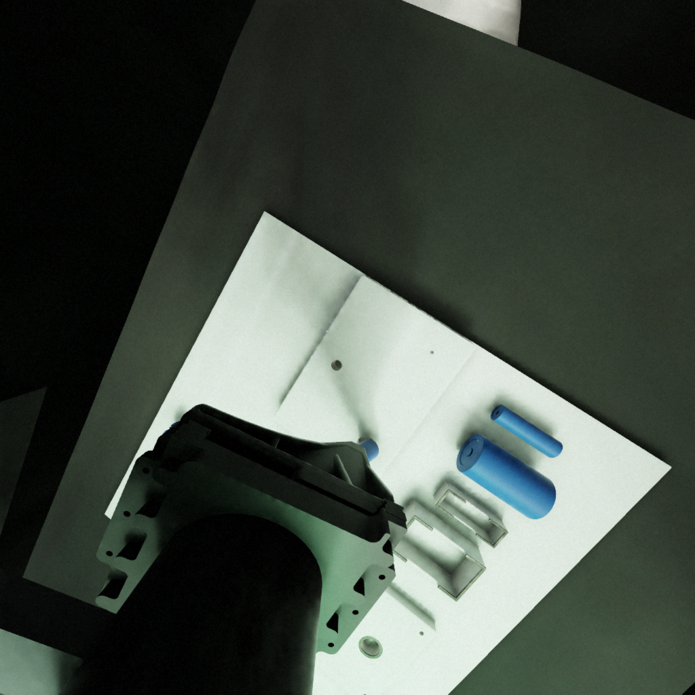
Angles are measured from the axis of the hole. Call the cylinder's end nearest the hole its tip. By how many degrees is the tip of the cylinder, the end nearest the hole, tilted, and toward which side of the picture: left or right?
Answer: 20° to the right
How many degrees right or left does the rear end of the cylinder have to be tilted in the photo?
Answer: 20° right.
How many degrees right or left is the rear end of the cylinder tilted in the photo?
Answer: 20° left.
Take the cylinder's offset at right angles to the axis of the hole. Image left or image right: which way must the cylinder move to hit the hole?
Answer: Image left
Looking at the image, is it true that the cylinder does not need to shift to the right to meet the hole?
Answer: Yes
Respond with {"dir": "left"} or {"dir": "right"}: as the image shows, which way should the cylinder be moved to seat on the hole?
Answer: {"dir": "left"}
